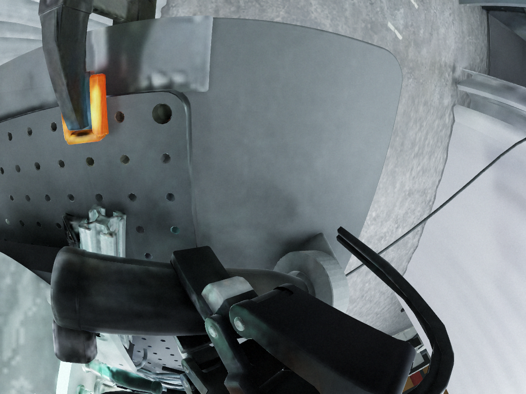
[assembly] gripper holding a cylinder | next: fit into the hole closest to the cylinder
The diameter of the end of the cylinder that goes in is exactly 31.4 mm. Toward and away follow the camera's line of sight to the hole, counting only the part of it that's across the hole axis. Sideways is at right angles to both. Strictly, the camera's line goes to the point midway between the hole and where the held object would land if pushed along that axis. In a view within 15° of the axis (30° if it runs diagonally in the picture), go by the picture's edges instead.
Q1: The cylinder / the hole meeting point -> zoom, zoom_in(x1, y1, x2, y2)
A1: zoom_in(120, 134, 380, 394)
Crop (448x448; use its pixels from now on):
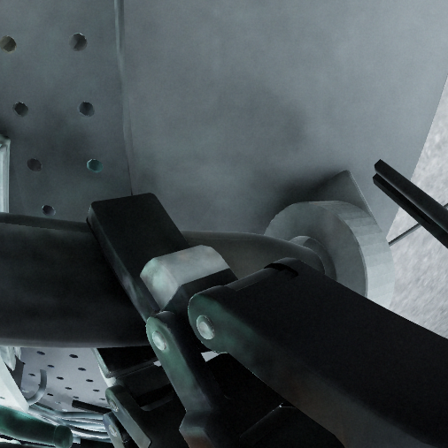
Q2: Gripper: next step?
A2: Swing the cylinder's rear end 3 degrees toward the bottom of the picture, pivoting on its leading end. Move the cylinder 2.6 mm away from the viewer. Then push it straight in.
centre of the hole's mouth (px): (304, 277)
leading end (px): (306, 276)
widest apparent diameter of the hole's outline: 83 px
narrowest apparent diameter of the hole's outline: 59 px
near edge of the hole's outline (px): (336, 271)
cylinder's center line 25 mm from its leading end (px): (259, 281)
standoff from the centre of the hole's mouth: 1.2 mm
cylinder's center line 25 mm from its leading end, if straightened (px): (259, 285)
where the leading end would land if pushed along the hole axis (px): (308, 276)
